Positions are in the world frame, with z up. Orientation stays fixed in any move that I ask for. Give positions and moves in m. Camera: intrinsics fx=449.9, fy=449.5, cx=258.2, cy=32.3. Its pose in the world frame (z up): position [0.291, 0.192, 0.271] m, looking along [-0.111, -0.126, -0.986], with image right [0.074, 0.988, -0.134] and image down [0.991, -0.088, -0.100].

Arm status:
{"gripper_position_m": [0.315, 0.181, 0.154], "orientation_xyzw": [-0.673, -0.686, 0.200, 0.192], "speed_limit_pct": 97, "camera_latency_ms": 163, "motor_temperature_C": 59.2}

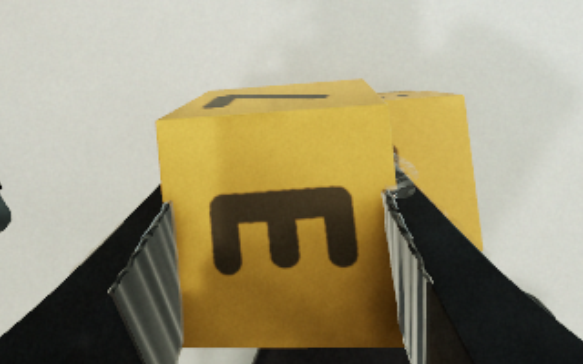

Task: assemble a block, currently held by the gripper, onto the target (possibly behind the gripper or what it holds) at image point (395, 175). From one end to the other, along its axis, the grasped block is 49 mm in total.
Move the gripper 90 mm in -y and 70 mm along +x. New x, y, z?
[0.385, 0.091, 0.154]
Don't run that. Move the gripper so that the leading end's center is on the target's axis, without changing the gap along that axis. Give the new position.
[0.323, 0.214, 0.154]
